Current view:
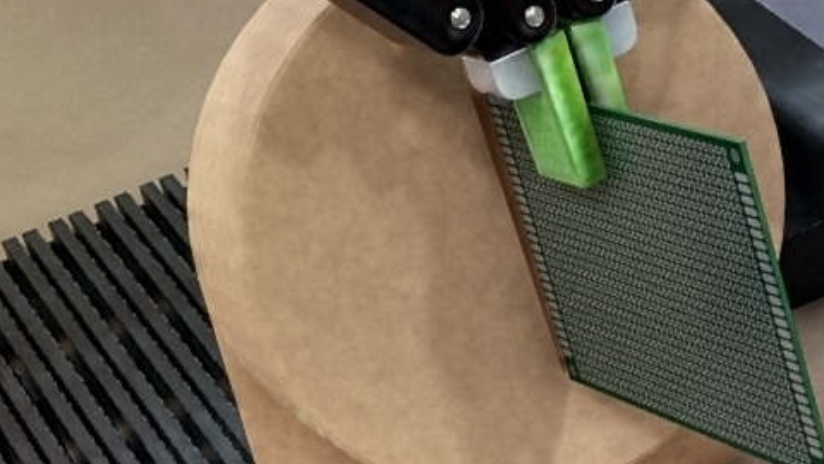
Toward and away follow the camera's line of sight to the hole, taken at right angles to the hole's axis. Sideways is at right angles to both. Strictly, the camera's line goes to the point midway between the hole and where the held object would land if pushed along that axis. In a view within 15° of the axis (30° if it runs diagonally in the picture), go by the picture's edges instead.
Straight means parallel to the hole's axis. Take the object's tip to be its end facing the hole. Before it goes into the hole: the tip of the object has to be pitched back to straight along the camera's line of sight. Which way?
Away from the lens
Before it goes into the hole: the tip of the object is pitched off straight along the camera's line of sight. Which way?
Toward the lens
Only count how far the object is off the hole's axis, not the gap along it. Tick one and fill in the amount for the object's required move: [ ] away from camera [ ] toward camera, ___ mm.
Toward camera, 1.4 mm
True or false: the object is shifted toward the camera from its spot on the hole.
False
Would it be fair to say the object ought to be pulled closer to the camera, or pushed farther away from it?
pulled
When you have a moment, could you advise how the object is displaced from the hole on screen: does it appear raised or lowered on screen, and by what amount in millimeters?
Lowered, 2.4 mm
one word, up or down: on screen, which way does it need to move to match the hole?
up
